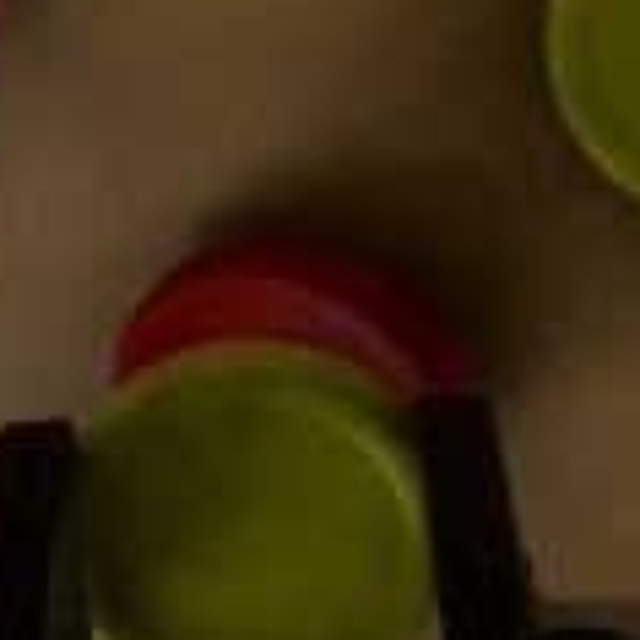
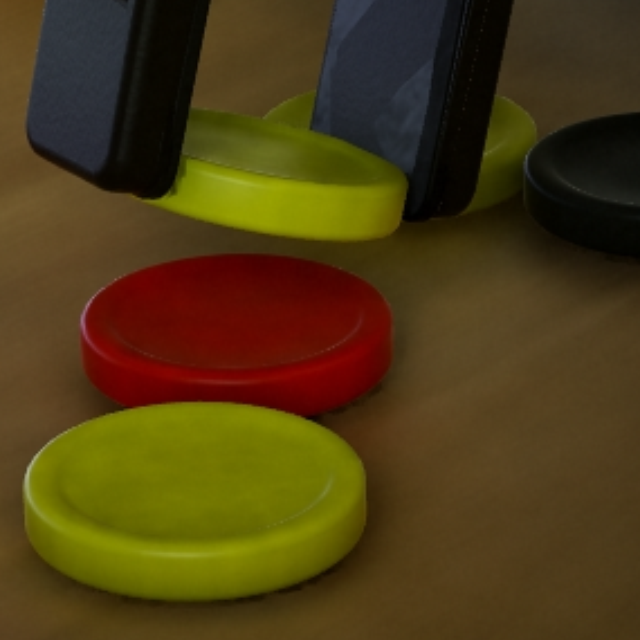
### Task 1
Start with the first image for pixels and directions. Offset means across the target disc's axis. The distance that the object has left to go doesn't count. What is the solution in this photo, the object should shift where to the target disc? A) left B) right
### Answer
A
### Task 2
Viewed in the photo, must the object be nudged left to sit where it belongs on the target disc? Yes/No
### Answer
Yes
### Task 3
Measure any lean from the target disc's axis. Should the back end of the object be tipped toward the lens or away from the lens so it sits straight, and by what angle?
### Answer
Away from the lens, 10°
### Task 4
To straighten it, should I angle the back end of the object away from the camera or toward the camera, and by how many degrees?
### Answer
Away from the camera, 10 degrees
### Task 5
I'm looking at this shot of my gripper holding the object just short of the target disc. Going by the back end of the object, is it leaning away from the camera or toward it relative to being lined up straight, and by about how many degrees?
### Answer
Toward the camera, 10°
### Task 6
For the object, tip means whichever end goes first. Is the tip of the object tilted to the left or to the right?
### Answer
The tip is tilted to the left.
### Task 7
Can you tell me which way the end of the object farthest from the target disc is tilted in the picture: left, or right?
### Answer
Right
